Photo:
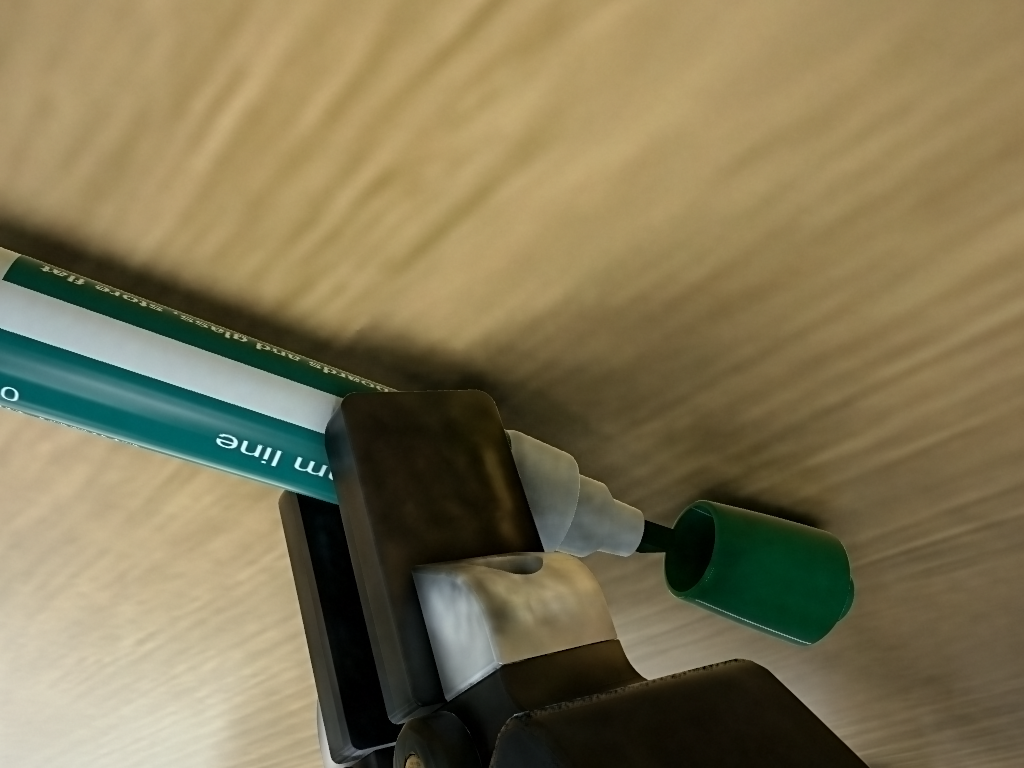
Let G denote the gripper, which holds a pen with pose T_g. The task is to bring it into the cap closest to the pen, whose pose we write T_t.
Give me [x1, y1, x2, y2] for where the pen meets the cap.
[440, 330, 770, 660]
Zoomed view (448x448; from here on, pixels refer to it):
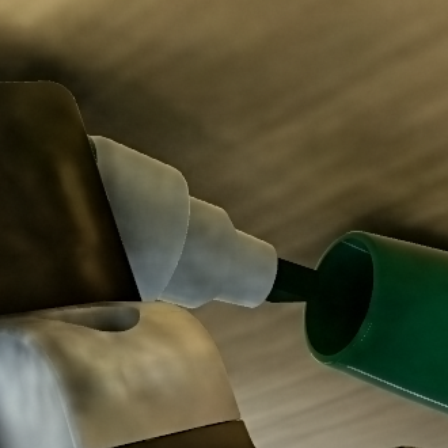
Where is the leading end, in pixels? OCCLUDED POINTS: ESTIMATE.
(310,288)
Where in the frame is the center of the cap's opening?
(338,296)
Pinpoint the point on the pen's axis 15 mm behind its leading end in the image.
(192,250)
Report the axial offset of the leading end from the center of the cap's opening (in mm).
5.3
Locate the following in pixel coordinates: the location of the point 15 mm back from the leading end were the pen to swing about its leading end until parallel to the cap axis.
(190,249)
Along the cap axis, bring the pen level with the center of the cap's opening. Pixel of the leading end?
(351,302)
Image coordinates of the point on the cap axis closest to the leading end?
(298,283)
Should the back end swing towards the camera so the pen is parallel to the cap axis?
no
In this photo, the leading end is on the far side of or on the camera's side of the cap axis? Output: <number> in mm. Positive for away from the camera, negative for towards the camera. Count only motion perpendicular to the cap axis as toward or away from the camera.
-3.0
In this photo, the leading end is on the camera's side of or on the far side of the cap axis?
camera's side
